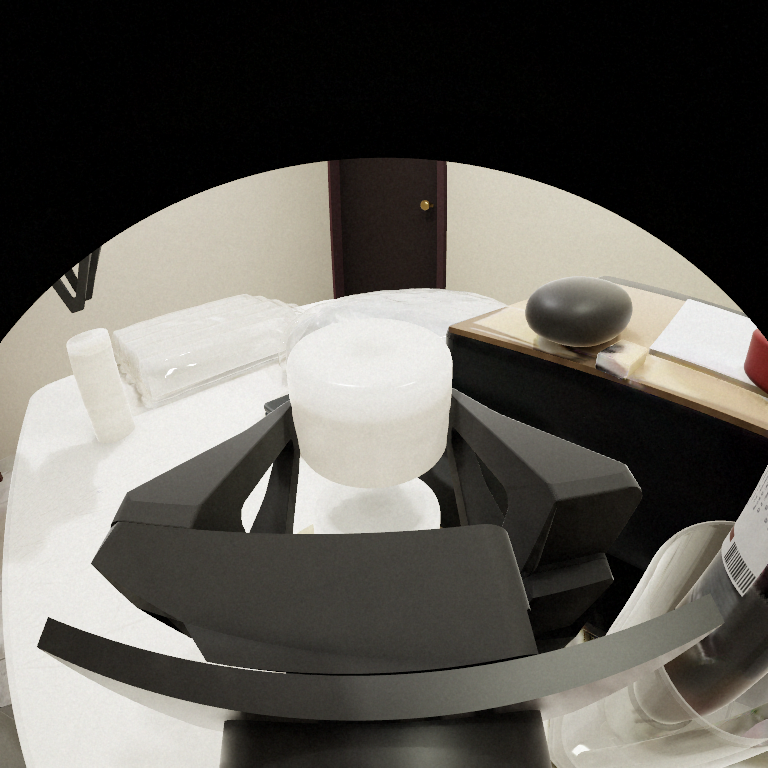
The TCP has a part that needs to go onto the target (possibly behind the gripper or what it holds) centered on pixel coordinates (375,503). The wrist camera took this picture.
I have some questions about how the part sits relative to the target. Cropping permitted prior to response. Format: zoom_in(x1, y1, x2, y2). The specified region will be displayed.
zoom_in(220, 250, 570, 600)
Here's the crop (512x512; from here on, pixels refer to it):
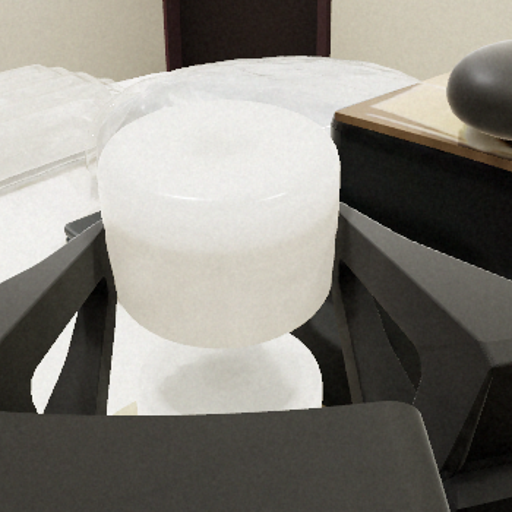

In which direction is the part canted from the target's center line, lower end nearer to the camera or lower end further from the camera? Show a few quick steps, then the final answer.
Lower end at [223, 267]
30 mm back along its center line: [218, 160]
If it were straight, that would be at [218, 154]
The difference has a component of 5.8 px nearer to the camera
At about 1.69 px/mm, that's 5.8 / 1.69 = 3.4 mm
Its back end leans asin(3.4 / 30) = 7° that way, so its lower end points further from the camera
So: further

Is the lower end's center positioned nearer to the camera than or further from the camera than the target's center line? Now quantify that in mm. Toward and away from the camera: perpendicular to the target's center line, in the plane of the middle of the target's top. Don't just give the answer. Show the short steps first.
Lower end at [223, 267], target at [228, 370]
Gap along the axis ≈ 32.6 mm
Pushed straight on, it lands at [227, 364]
Its miss has a component of 6.3 px further from the camera
Scale that way ≈ 2.44 px/mm
Offset = 6.3 / 2.44 = 2.6 mm
So: further, 2.6 mm
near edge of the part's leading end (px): [226, 348]
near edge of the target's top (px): [231, 440]
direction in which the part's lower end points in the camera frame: [0.02, 0.84, 0.54]
